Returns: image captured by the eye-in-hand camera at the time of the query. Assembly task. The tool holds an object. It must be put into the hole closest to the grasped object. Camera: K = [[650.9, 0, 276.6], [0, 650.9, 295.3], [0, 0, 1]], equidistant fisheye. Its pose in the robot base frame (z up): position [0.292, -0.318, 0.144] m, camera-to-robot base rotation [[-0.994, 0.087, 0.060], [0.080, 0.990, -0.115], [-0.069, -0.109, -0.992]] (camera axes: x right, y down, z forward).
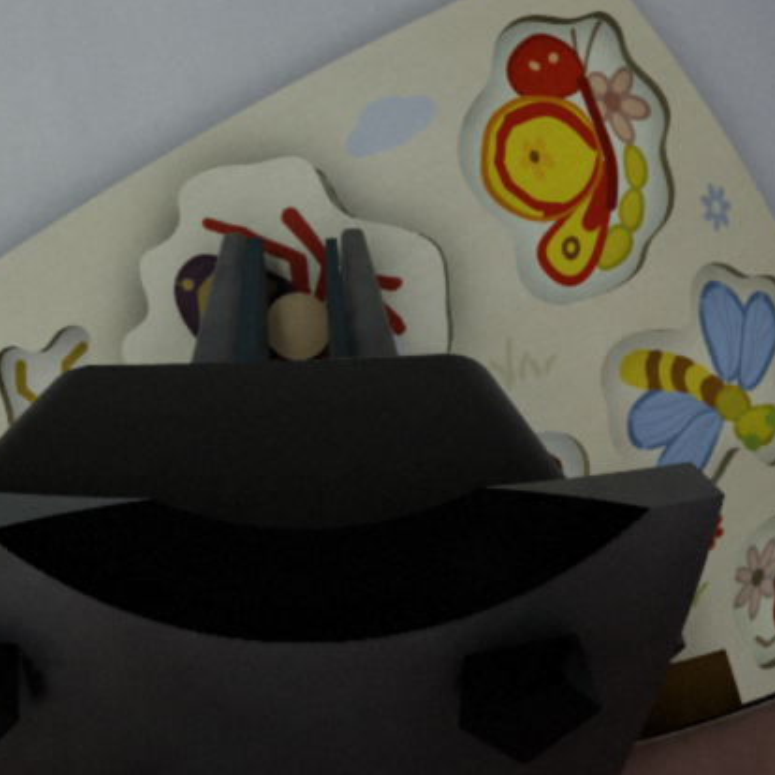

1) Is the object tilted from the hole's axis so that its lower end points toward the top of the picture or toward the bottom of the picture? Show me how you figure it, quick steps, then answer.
Lower end at (285, 318)
10 mm back along its center line: (284, 322)
If it were straight, that would be at (282, 314)
The difference has a component of 7.5 px toward the bottom of the picture
At about 5.42 px/mm, that's 7.5 / 5.42 = 1.4 mm
Its rear end leans asin(1.4 / 10) = 8° that way, so its lower end points toward the top of the picture
Answer: up
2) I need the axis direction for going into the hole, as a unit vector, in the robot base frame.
[0.00, 0.00, -1.00]
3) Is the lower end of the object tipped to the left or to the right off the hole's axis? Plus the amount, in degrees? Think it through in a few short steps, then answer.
Lower end at (285, 318)
10 mm back along its center line: (284, 322)
If it were straight, that would be at (282, 314)
The difference has a component of 1.4 px to the right
At about 5.42 px/mm, that's 1.4 / 5.42 = 0.3 mm
Its rear end leans asin(0.3 / 10) = 2° that way, so its lower end points to the left
Answer: 2° left
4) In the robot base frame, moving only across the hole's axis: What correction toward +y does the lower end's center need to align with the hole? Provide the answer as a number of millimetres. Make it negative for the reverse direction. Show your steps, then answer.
Move to the right ≈ 3.2 mm, along [-1.00, 0.08, 0.00]
Move toward the bottom of the picture ≈ -1.9 mm, along [0.08, 1.00, 0.00]
y: 3.2 × 0.08 + -1.9 × 1.0 = -1.6 mm
Answer: -1.6
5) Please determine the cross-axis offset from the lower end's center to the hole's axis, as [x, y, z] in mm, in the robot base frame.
[-3.3, -1.7, 0.0]
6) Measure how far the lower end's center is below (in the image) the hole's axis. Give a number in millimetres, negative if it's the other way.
1.9
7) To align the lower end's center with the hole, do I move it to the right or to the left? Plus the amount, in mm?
3.2 mm right
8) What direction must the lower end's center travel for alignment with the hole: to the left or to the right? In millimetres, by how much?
3.2 mm right
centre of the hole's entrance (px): (302, 312)
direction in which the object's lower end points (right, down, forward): [0.04, -0.03, 1.00]
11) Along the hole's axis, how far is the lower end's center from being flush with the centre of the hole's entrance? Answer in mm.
Hard to tell when looking along the axis: about 4 to 19 mm. A look from the side would settle it.
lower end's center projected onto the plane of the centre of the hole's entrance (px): (287, 321)
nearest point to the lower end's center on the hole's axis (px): (301, 309)
